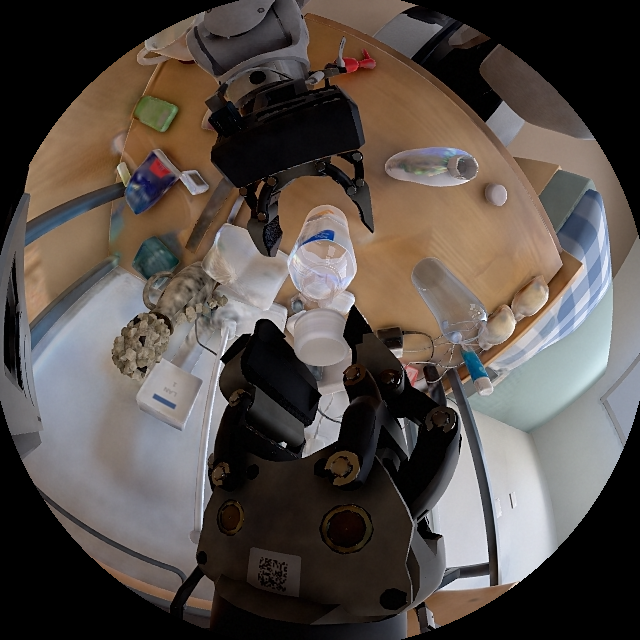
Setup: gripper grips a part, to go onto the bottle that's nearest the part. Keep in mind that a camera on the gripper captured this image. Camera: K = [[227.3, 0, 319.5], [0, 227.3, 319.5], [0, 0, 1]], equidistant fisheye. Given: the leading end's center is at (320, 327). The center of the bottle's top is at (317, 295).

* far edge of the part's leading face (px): (318, 344)
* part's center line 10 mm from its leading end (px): (321, 341)
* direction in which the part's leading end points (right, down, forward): [-0.05, -0.71, 0.70]
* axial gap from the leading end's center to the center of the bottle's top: 38.1 mm
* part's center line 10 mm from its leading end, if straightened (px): (319, 339)
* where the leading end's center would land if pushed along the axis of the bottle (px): (323, 292)
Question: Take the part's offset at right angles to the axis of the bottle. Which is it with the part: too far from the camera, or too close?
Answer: Too close to the camera, 2.5 mm.
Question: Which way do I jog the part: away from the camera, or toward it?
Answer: away
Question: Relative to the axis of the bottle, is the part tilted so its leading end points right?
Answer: no
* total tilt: 10 degrees
